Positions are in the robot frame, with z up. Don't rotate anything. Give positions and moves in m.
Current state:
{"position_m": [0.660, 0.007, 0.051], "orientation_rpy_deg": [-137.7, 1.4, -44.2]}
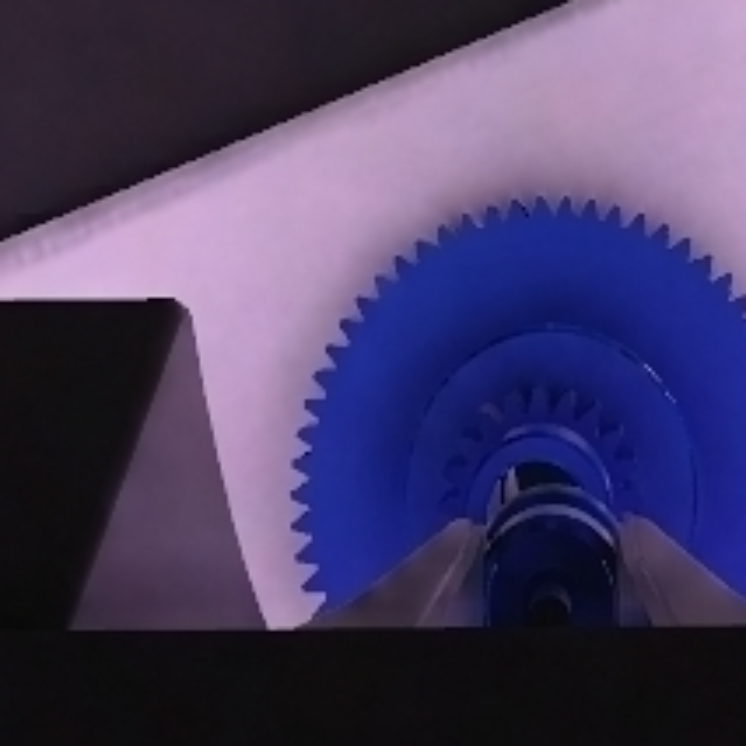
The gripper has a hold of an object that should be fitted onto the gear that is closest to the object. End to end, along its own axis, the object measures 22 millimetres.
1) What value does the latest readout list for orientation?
[-137.7, 1.4, -44.2]
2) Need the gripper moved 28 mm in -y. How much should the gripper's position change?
[0.000, -0.028, 0.000]
